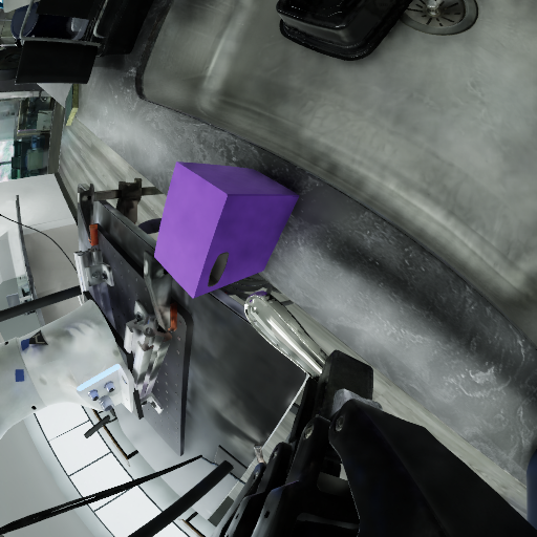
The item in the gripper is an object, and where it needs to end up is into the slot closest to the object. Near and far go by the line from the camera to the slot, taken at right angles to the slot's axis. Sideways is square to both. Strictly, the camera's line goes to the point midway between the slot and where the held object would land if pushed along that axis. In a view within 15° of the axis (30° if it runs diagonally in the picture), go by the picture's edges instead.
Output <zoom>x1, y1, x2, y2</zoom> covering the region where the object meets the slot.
<zoom>180, 240, 360, 420</zoom>
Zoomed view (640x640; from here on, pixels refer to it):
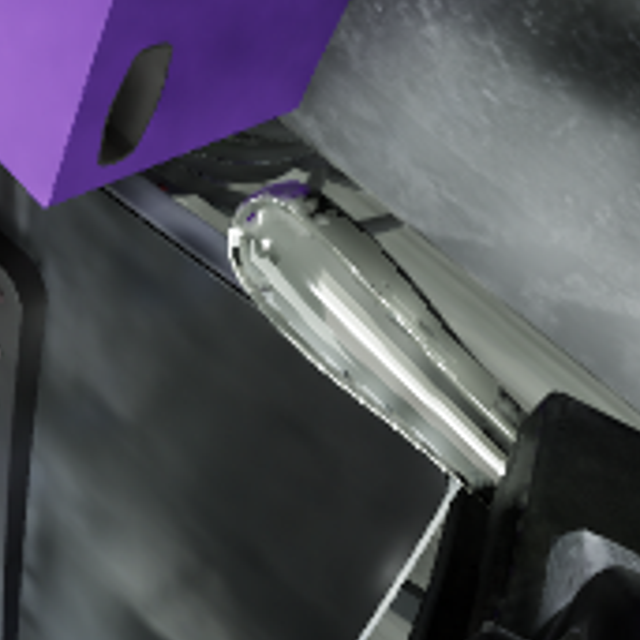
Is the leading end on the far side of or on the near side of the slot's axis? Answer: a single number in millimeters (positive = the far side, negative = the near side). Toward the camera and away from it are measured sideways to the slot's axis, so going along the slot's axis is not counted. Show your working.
Leading end at (247, 207), slot at (134, 106)
Gap along the axis ≈ 25.3 mm
Pushed straight in, it lands at (133, 106)
Its miss has a component of 1.1 px to the near side
Scale that way ≈ 3.11 px/mm
Offset = 1.1 / 3.11 = 0.4 mm
Final answer: -0.4
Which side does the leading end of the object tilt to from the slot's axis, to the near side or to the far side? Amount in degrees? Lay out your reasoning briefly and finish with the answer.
If it were straight, the object would be seen about 70° from end-on
It's seen about 66° from end-on
Its rear end leans 70 - 66 = 4° to the near side, so its leading end points to the far side
Final answer: 4° to the far side
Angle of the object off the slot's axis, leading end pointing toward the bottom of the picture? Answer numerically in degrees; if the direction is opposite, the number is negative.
-4
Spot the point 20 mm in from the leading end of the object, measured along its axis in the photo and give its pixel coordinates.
(340, 301)
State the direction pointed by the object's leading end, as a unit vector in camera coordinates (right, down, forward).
[-0.67, -0.61, 0.43]
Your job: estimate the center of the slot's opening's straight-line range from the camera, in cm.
14.7 cm
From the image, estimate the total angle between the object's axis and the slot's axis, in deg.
6
